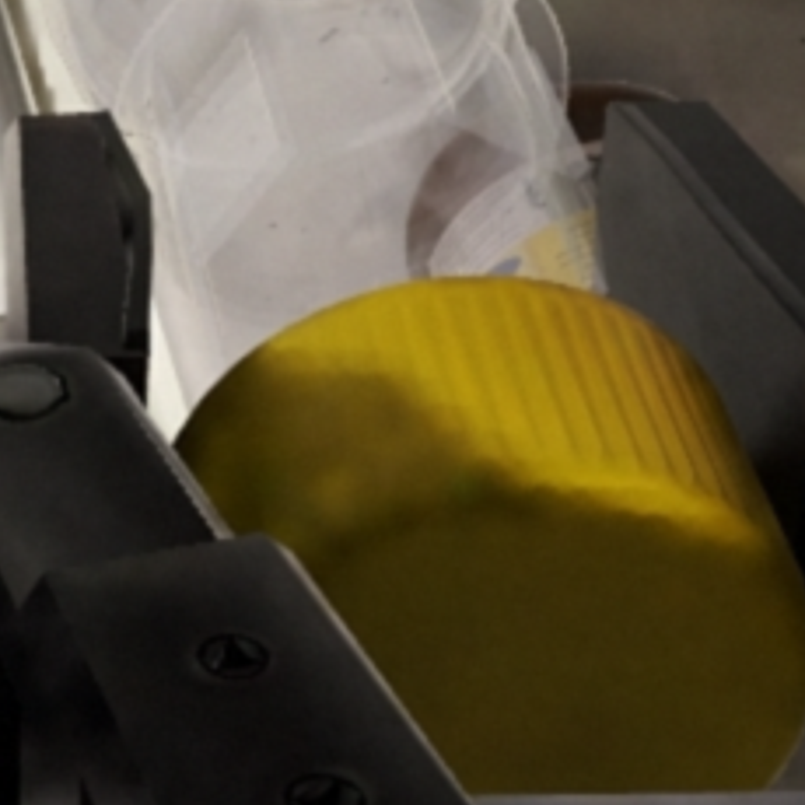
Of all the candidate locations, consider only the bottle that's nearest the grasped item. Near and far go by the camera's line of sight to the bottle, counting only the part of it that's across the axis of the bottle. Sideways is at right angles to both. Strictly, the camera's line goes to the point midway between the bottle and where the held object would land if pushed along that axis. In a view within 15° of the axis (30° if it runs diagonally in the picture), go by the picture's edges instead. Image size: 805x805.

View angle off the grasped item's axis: 44.6 degrees
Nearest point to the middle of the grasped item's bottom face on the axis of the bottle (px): (471, 495)
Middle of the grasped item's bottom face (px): (441, 501)
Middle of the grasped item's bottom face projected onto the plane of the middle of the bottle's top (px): (370, 284)

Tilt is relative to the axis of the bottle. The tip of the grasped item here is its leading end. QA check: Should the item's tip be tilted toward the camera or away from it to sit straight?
The tip should be tilted 4.4° toward the camera.

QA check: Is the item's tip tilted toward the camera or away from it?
The tip is tilted 4.4° away from the camera.
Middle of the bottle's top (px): (397, 278)
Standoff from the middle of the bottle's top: 20 mm
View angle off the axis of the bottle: 43.8 degrees

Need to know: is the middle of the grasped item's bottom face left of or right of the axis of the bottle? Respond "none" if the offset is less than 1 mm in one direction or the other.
Left

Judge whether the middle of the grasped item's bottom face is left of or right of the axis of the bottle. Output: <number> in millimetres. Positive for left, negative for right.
2
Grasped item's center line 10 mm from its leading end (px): (480, 626)
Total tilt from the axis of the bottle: 4.4 degrees
